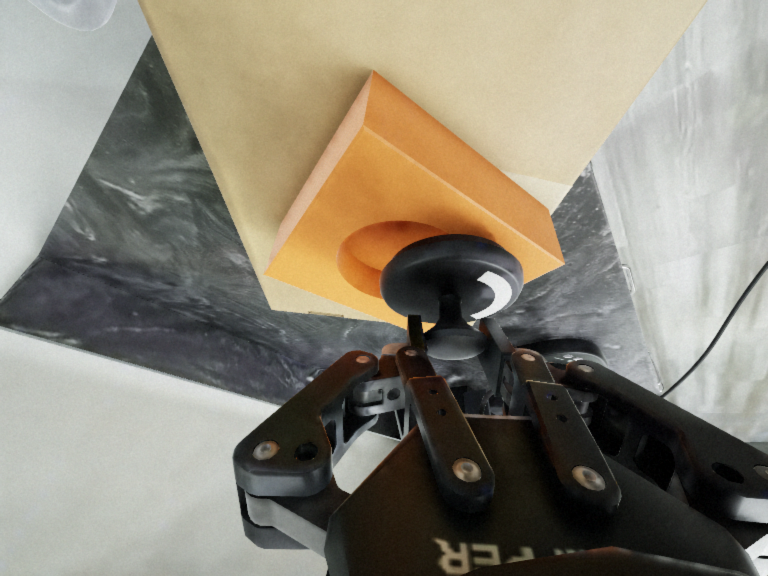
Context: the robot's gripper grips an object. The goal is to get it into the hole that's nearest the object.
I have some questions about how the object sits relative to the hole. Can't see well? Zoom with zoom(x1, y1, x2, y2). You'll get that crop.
zoom(260, 30, 710, 480)
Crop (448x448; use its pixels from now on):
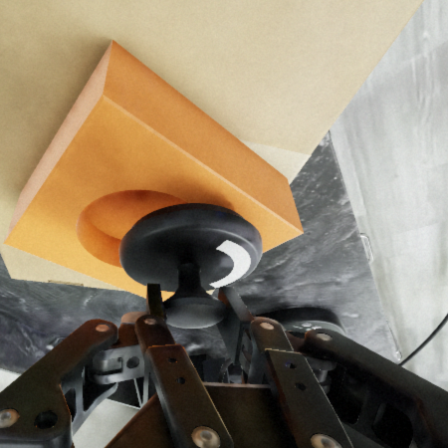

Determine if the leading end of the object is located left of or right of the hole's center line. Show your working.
Leading end at x=187, y=241, hole at x=140, y=236
Gap along the axis ≈ 6.9 mm
Pushed straight in, it lands at x=186, y=232
Its miss has a component of 46.4 px right
Scale that way ≈ 1.73 px/mm
Offset = 46.4 / 1.73 = 26.8 mm
Answer: right

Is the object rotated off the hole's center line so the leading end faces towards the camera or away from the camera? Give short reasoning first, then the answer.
If it were straight, the object would be seen about 54° from end-on
It's seen about 57° from end-on
Its rear end leans 57 - 54 = 3° away from the camera, so its leading end points towards the camera
Answer: towards

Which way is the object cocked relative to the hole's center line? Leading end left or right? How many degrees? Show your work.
Leading end at x=187, y=241
30 mm back along its center line: x=190, y=290
If it were straight, that would be at x=189, y=289
The difference has a component of 1.1 px right
At about 1.99 px/mm, that's 1.1 / 1.99 = 0.6 mm
Its rear end leans asin(0.6 / 30) = 1° that way, so its leading end points left
Answer: left, 1°

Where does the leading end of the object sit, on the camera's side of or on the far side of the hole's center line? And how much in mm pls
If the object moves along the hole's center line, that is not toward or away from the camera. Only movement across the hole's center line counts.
camera's side, 4.0 mm

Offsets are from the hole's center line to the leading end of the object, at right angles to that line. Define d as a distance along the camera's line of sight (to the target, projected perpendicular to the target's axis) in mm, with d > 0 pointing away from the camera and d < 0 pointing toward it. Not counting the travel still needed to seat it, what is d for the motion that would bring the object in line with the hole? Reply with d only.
4.0

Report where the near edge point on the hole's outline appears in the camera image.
x=135, y=189

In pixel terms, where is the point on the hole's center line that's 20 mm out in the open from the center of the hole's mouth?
x=138, y=265

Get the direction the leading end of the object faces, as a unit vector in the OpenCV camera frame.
[0.05, -0.86, 0.50]

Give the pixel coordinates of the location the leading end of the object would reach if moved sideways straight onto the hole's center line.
x=139, y=246
